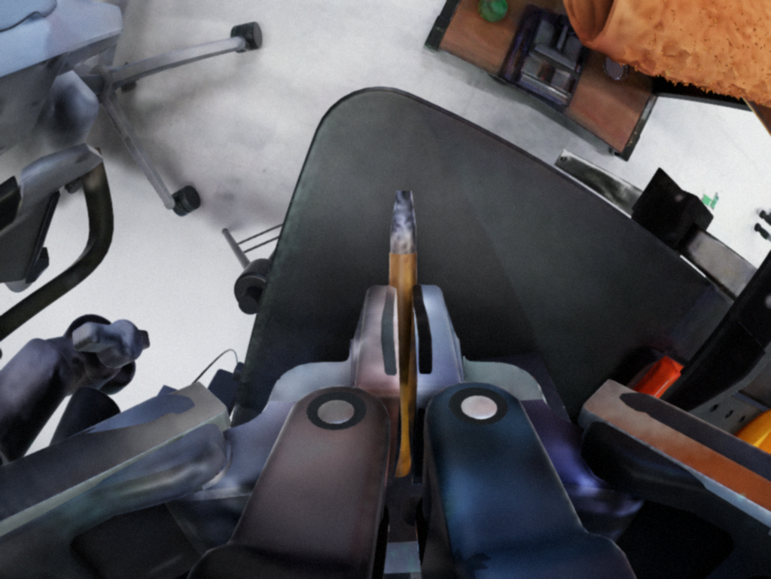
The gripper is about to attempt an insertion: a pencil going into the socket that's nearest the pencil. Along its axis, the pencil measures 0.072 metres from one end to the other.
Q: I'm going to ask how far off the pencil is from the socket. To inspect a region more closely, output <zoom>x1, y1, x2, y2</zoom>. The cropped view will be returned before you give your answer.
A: <zoom>310, 360, 500, 550</zoom>
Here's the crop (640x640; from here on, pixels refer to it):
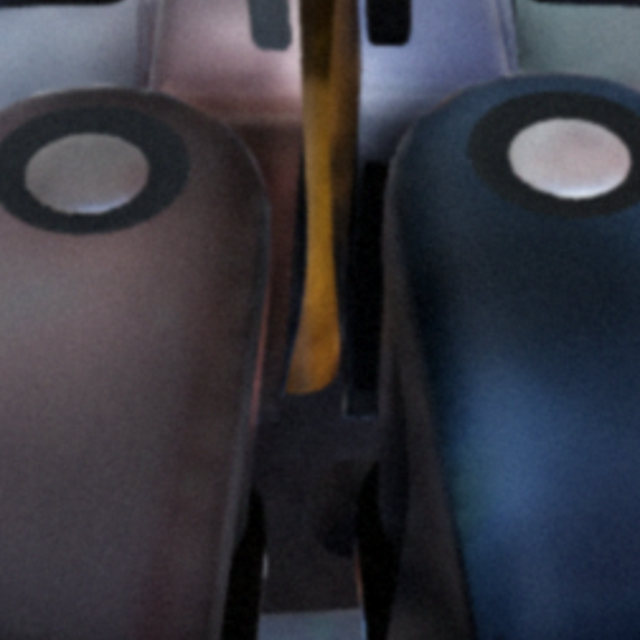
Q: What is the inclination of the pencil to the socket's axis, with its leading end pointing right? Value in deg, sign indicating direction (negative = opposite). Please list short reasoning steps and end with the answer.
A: Leading end at (299, 375)
30 mm back along its center line: (306, 57)
If it were straight, that would be at (246, 120)
The difference has a component of 71.8 px right
At about 14.83 px/mm, that's 71.8 / 14.83 = 4.8 mm
Its rear end leans asin(4.8 / 30) = 9° that way, so its leading end points left
Final answer: -9
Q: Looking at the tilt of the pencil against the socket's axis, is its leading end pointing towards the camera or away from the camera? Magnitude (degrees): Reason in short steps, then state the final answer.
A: If it were straight, the pencil would be seen about 35° from end-on
It's seen about 48° from end-on
Its rear end leans 48 - 35 = 13° away from the camera, so its leading end points towards the camera
Final answer: towards, 13°
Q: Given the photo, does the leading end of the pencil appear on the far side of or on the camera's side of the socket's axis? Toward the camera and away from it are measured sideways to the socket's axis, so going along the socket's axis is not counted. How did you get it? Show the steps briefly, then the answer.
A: Leading end at (299, 375), socket at (366, 506)
Gap along the axis ≈ 9.3 mm
Pushed straight in, it lands at (311, 432)
Its miss has a component of 83.0 px away from the camera
Scale that way ≈ 9.78 px/mm
Offset = 83.0 / 9.78 = 8.5 mm
Final answer: far side
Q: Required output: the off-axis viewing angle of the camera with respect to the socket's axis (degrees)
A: 28°
